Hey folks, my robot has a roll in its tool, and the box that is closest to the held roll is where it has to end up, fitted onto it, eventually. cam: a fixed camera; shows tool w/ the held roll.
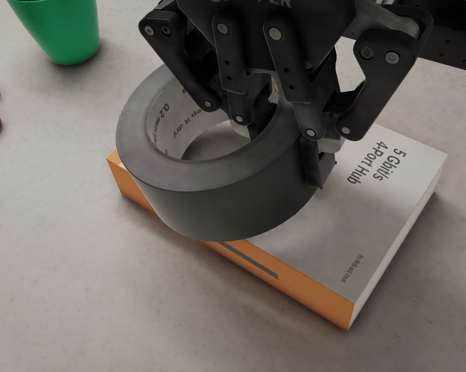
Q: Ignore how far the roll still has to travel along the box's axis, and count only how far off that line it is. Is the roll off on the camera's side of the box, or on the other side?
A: the camera's side
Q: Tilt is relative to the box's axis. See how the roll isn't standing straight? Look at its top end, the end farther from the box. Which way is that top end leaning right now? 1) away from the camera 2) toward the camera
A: 1
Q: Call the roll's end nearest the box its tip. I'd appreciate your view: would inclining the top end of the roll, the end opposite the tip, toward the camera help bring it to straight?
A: Yes
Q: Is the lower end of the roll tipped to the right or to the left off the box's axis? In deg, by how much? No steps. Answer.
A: right, 11°
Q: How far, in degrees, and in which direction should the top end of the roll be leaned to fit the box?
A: 11° to the right
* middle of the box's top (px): (270,156)
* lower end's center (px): (234,162)
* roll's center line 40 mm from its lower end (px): (216,119)
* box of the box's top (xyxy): [105, 53, 449, 305]
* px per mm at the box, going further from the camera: 1.2
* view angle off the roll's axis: 42°
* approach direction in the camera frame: [0.10, 0.58, 0.81]
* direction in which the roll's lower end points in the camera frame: [0.29, 0.58, 0.76]
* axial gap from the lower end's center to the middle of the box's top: 1.8 cm
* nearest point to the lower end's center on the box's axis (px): (270,139)
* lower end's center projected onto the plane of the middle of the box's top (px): (236,178)
